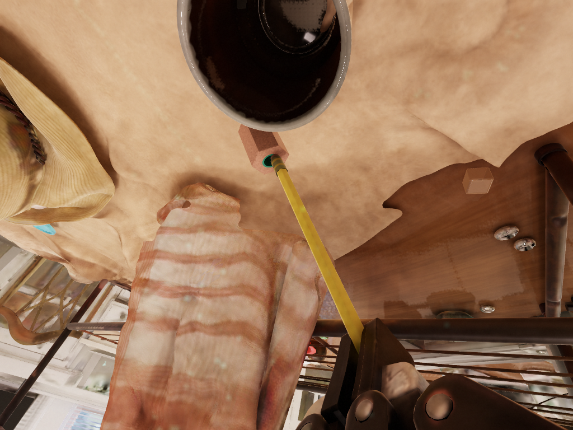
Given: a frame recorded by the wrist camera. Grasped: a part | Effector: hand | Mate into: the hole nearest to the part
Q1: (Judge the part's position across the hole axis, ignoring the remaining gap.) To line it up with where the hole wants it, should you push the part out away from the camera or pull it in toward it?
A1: Push out

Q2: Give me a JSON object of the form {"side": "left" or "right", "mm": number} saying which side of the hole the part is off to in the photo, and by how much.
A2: {"side": "right", "mm": 3.4}

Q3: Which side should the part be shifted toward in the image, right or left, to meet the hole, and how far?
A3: Left, 3.4 mm

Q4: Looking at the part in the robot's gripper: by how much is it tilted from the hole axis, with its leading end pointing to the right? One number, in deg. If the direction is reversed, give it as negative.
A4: 0

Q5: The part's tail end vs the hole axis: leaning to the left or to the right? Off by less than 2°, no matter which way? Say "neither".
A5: neither

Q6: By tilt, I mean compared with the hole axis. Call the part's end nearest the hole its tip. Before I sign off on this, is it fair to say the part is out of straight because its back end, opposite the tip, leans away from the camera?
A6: No

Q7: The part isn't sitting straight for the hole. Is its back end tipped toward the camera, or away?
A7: Toward

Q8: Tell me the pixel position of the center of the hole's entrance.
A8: (271,160)

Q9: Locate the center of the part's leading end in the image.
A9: (274,157)

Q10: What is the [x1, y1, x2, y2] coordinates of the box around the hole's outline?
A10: [264, 155, 277, 166]

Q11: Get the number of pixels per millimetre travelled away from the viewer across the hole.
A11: 1.0

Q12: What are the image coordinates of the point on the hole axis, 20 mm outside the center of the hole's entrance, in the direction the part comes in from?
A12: (280,181)

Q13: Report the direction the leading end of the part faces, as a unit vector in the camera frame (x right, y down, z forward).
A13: [-0.30, -0.72, 0.63]

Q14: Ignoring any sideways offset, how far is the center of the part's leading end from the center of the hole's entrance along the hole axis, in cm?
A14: 0.12 cm

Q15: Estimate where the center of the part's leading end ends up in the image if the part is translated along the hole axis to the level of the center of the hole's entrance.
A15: (274,155)

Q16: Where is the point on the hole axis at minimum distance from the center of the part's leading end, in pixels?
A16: (271,162)
